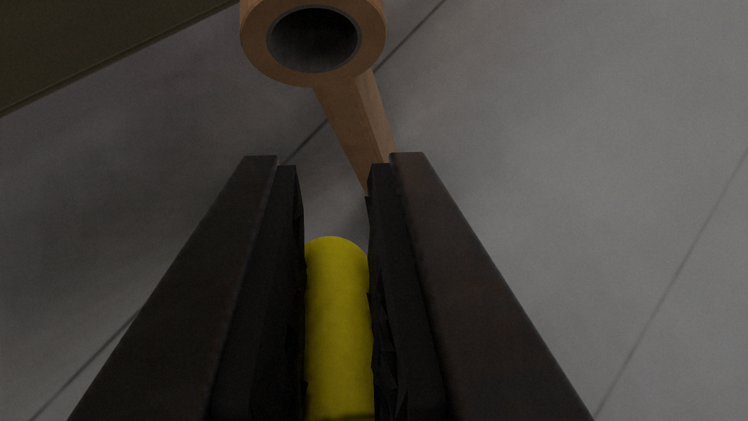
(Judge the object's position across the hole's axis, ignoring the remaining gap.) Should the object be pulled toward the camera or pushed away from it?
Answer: pulled
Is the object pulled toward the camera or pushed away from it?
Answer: pushed
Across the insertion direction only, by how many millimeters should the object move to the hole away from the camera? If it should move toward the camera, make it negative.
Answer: -4 mm
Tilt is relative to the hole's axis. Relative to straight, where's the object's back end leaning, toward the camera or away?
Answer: It's leaning toward the camera.
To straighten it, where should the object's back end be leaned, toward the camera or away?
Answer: It should be leaned away from the camera.
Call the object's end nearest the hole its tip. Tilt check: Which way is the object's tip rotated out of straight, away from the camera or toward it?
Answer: The tip is rotated 3° away from the camera.
